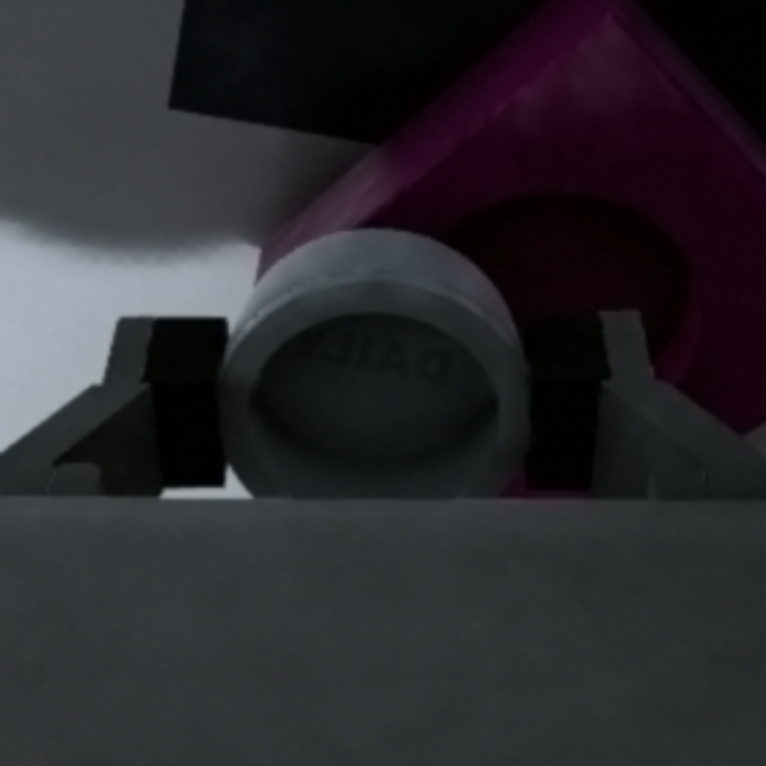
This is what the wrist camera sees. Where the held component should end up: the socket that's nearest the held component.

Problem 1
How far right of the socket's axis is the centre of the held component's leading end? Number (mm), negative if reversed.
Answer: -24.2

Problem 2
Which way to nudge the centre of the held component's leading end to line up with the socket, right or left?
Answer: right

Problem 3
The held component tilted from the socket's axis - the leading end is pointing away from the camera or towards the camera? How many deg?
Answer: 1° away

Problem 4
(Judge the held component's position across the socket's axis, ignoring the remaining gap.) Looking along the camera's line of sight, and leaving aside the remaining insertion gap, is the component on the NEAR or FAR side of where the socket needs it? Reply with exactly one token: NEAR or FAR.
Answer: NEAR

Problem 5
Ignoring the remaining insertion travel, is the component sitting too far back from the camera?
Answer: No.

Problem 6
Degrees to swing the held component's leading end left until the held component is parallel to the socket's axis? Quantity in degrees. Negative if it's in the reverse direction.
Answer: -1

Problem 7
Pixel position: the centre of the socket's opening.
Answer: (547, 326)

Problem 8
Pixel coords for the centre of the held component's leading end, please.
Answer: (373, 347)

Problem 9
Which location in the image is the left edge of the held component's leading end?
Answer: (238, 353)

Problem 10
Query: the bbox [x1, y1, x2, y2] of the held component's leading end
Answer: [238, 224, 511, 459]

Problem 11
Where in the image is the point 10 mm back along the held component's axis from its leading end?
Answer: (372, 385)

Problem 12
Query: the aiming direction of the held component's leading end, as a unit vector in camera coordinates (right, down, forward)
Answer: [0.12, -0.53, 0.84]

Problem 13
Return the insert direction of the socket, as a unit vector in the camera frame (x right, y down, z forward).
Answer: [0.13, -0.55, 0.83]

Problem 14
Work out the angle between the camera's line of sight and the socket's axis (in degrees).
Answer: 30

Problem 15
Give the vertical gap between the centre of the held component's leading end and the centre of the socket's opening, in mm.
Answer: 14.9

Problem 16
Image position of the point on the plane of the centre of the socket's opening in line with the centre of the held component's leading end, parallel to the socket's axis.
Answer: (376, 294)

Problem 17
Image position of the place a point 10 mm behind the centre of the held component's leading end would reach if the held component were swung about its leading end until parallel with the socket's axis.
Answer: (371, 386)

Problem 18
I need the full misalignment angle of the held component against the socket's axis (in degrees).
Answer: 1
